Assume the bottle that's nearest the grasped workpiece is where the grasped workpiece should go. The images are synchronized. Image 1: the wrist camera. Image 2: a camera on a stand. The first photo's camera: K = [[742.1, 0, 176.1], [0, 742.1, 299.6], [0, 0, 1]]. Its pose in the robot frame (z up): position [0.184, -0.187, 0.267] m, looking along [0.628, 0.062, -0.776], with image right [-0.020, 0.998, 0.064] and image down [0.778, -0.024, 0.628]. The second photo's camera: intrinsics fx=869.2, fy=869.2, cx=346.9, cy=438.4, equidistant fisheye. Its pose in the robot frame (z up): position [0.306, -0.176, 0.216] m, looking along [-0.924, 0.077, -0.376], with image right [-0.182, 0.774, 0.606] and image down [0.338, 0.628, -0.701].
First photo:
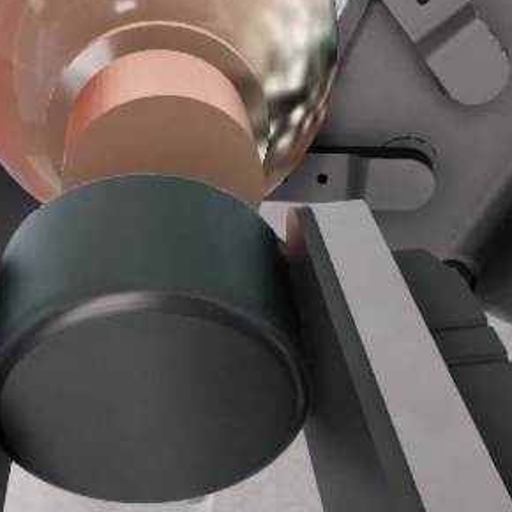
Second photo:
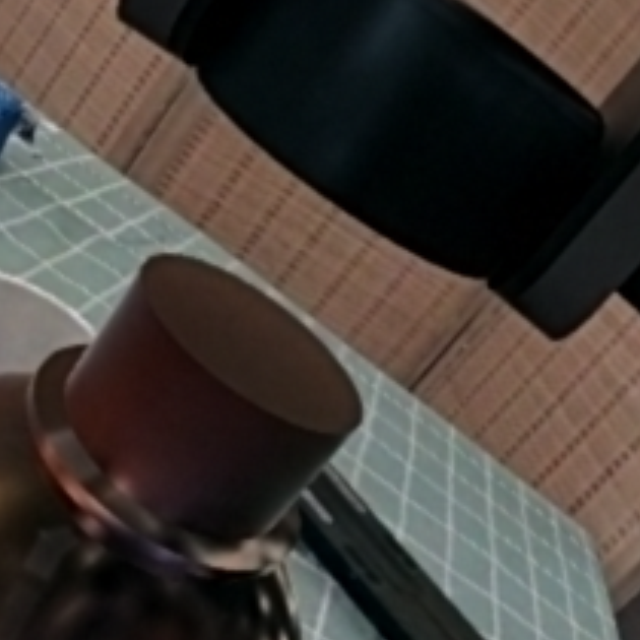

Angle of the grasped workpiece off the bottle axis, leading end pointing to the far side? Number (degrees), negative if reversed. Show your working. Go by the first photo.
If it were straight, the grasped workpiece would be seen about 39° from end-on
It's seen about 42° from end-on
Its back end leans 42 - 39 = 3° to the far side, so its leading end points to the near side
=> -3
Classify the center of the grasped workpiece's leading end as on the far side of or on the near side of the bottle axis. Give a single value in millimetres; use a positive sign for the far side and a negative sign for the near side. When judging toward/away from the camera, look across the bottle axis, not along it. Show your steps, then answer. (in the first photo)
The first photo: leading end at (145, 295), bottle at (163, 191)
The second photo: leading end at (348, 164), bottle at (256, 337)
Let g be the gap along the axis, d the offset away from the first photo's camera, and s the offset to the right in the first photo
s ≈ -2.9 mm
In the first photo it looks 10.7 mm out along the axis: 0.51 g + 0.86 d + 0.03 s = 10.7
In the second photo it looks 16.3 mm out along the axis: 0.94 g - 0.35 d - 0.01 s = 16.3
Solving: g = 18.0 mm, d = 1.9 mm
=> 1.9
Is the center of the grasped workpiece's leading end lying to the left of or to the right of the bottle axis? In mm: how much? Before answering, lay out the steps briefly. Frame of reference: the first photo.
Leading end at (145, 295), bottle at (163, 191)
Gap along the axis ≈ 18.1 mm
Pushed straight on, it lands at (141, 205)
Its miss has a component of 23.4 px left
Scale that way ≈ 8.07 px/mm
Offset = 23.4 / 8.07 = 2.9 mm
=> 2.9 mm left
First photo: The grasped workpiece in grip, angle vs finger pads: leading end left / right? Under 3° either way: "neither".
neither
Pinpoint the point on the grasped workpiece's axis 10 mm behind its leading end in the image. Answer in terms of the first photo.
(147, 365)
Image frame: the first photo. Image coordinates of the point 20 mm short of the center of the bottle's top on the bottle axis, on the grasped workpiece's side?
(173, 292)
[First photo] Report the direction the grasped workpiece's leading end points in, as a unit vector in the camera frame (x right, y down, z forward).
[-0.04, -0.67, 0.74]
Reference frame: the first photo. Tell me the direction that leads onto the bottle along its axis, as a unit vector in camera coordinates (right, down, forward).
[-0.06, -0.63, 0.78]
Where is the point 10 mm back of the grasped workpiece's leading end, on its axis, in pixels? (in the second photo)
(419, 70)
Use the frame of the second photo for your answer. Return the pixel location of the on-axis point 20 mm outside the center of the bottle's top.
(391, 166)
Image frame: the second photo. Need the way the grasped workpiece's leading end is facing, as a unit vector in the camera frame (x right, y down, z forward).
[-0.58, 0.69, 0.43]
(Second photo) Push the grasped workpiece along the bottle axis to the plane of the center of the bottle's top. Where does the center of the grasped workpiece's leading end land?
(227, 323)
